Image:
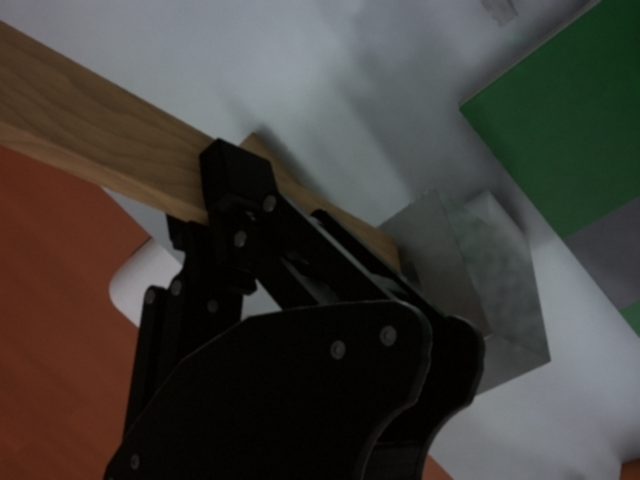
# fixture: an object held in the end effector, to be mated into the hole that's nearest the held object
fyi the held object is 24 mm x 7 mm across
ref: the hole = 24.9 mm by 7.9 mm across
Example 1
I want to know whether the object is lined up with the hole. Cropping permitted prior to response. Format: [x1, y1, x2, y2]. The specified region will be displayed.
[340, 170, 540, 370]
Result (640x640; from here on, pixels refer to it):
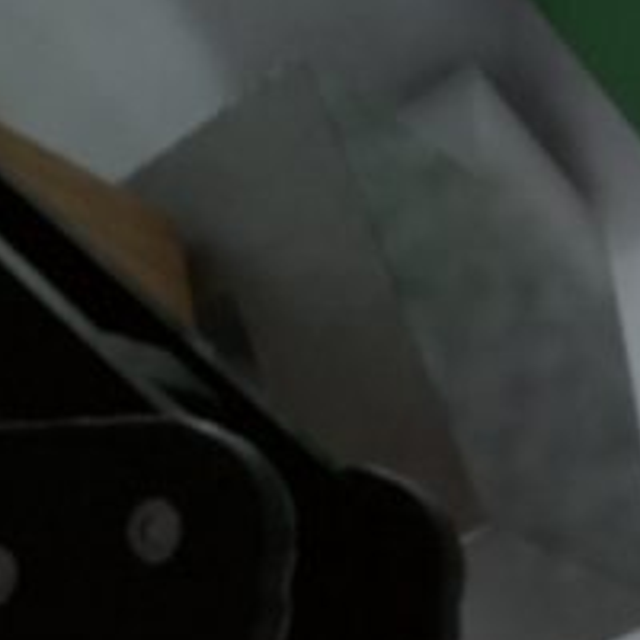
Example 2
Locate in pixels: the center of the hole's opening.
(234, 405)
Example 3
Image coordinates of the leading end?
(169, 325)
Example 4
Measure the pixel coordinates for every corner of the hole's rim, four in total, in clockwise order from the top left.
(174, 324), (232, 288), (301, 494), (237, 529)
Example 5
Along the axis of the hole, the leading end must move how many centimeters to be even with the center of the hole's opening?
0.1 cm
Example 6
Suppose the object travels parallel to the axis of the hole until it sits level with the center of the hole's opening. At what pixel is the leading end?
(175, 329)
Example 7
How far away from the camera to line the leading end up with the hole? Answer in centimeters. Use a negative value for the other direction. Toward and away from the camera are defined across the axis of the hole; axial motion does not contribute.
-1.2
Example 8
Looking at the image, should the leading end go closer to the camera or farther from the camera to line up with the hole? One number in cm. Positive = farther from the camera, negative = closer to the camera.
-1.2
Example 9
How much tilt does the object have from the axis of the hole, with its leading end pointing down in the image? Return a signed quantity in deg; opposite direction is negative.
-1
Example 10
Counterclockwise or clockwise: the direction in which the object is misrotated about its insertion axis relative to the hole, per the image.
clockwise
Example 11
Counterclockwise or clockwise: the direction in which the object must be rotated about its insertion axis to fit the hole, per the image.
counterclockwise
